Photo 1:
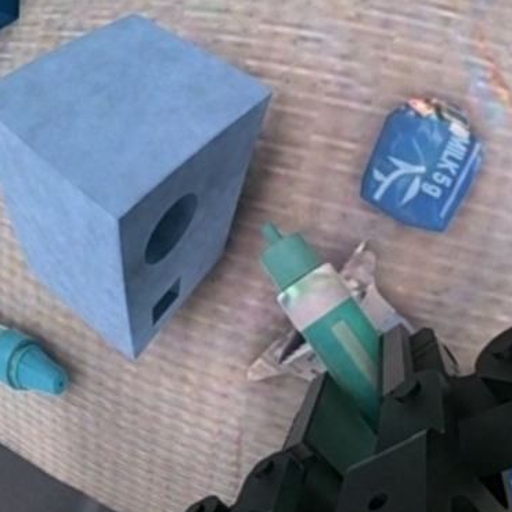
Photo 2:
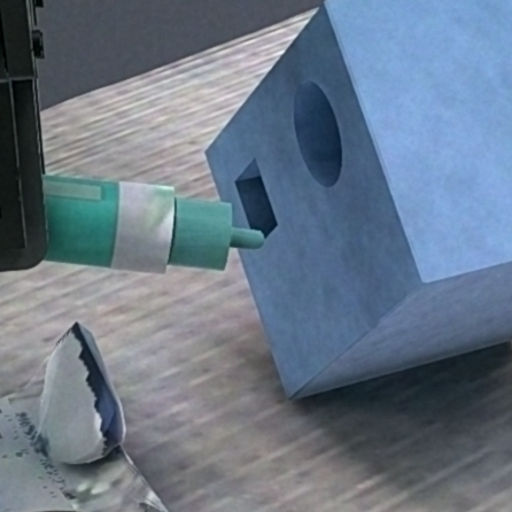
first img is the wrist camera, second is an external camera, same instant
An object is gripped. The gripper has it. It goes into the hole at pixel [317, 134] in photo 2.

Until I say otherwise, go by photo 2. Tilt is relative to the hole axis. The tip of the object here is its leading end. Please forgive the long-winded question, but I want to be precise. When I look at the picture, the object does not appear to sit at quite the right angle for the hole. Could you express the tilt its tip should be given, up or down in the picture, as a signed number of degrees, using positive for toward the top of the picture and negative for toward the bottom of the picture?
+19°
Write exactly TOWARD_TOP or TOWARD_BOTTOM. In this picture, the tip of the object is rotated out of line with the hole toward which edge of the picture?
TOWARD_BOTTOM
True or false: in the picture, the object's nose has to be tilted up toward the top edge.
True
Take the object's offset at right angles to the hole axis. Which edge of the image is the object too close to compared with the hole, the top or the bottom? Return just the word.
bottom
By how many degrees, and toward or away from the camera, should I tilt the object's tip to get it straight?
14 degrees, away from the camera.
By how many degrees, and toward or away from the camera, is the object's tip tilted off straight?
14 degrees, toward the camera.
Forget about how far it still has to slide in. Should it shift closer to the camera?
No
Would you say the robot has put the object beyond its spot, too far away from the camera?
No
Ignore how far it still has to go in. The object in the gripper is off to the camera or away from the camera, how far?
To the camera, 4.1 mm.
